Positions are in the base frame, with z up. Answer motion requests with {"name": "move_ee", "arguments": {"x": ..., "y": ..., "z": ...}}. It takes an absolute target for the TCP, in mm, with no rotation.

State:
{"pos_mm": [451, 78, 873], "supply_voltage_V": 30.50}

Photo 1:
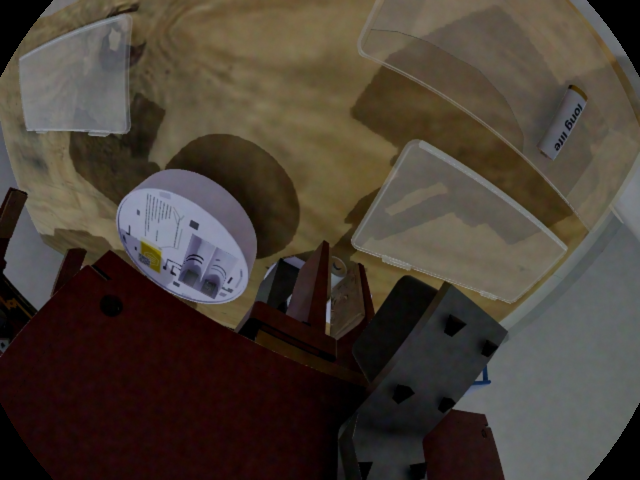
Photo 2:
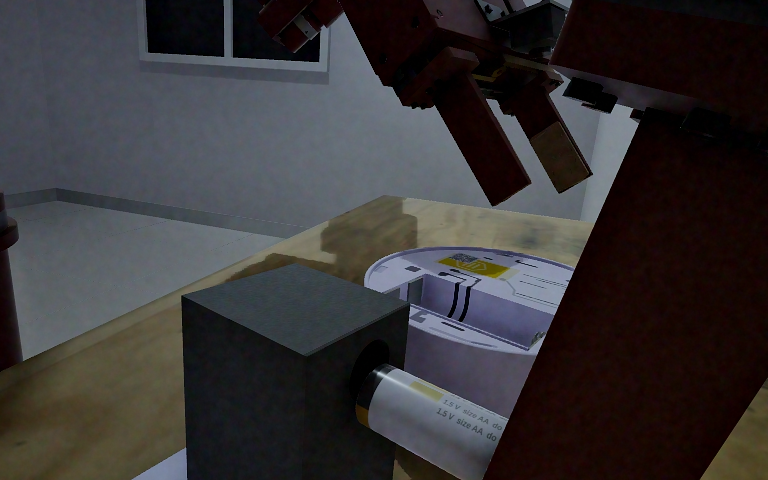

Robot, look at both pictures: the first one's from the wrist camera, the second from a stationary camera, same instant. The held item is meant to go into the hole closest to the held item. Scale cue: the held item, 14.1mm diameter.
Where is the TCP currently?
[451, 78, 873]
